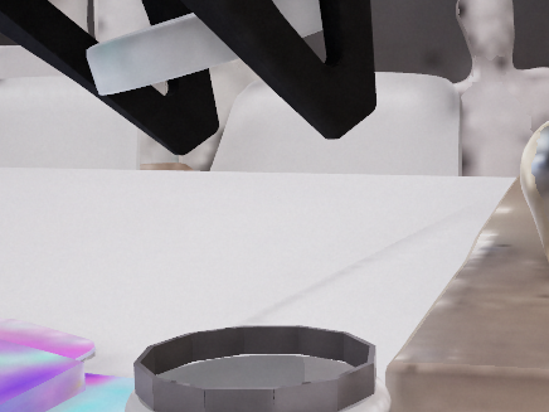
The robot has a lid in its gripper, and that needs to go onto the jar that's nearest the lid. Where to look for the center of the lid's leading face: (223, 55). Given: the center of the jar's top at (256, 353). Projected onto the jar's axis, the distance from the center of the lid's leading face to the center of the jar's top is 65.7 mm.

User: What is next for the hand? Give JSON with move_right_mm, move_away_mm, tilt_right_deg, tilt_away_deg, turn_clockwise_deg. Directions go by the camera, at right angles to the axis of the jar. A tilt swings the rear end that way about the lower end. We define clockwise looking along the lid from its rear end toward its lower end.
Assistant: {"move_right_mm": 4.8, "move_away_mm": -24.4, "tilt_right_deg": 15, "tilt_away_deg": 3, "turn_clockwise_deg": 0}
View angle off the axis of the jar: 75°
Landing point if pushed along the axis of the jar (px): (235, 328)
